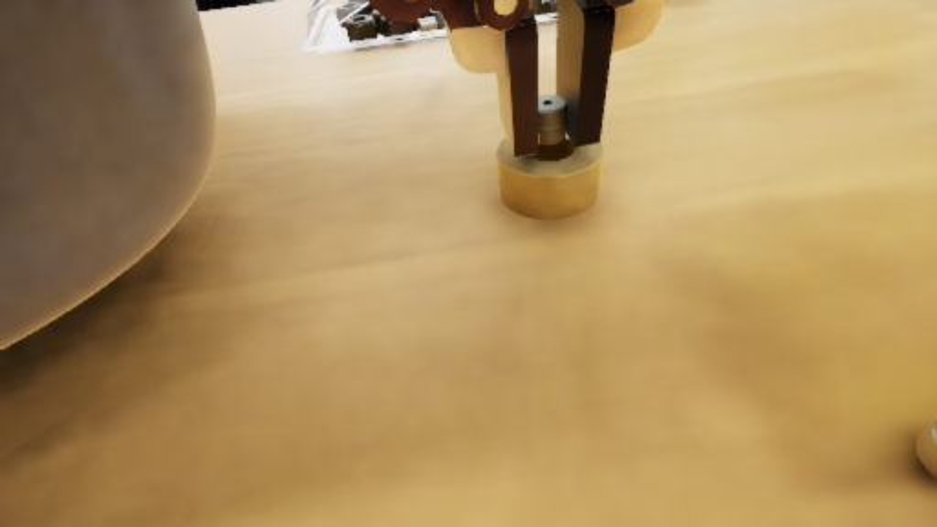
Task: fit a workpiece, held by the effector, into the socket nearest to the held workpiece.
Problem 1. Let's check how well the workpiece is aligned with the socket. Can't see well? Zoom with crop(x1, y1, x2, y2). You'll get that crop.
crop(450, 20, 640, 210)
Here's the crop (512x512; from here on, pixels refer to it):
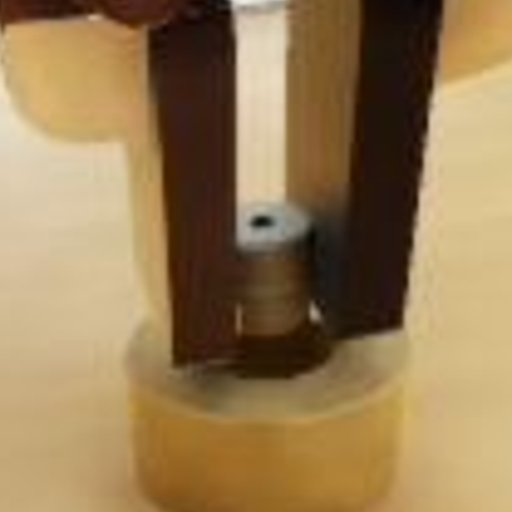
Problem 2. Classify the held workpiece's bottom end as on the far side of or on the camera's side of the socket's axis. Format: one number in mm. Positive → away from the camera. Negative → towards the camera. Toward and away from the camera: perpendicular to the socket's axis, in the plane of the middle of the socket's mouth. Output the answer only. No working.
0
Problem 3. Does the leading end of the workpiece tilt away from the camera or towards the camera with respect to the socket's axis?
Away
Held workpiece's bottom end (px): [262, 310]
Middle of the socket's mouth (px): [266, 344]
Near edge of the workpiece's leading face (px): [262, 338]
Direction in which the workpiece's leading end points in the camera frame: [0.13, 0.67, 0.73]
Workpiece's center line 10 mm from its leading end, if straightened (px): [264, 220]
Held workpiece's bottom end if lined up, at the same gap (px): [267, 309]
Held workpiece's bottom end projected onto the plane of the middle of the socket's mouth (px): [261, 345]
